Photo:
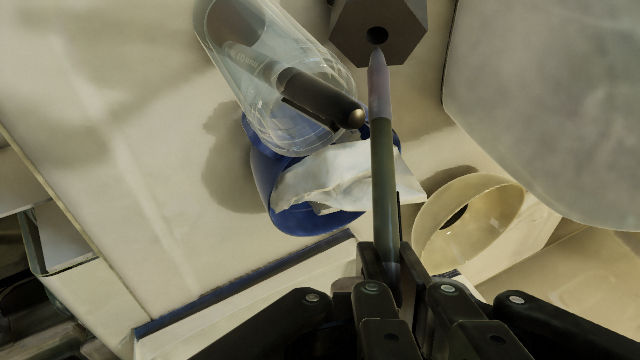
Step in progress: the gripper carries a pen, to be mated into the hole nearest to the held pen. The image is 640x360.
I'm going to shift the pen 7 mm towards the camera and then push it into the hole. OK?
No. That move goes the wrong way. Tilt the pen's back end 3.5 degrees left, pivoting on its leading end. Move the pen 7 mm away from the camera. Then guide it straight in.
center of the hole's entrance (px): (376, 35)
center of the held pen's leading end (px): (376, 48)
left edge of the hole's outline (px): (365, 35)
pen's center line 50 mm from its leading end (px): (380, 127)
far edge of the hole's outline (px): (376, 44)
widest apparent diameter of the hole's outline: 23 px
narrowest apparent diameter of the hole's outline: 18 px
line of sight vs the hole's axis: 41.4 degrees
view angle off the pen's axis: 43.6 degrees
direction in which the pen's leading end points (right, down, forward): [0.03, -0.88, 0.48]

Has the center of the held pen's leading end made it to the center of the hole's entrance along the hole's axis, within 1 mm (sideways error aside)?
no
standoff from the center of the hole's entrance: 17 mm
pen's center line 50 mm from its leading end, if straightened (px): (374, 126)
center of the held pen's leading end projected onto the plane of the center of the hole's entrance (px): (377, 25)
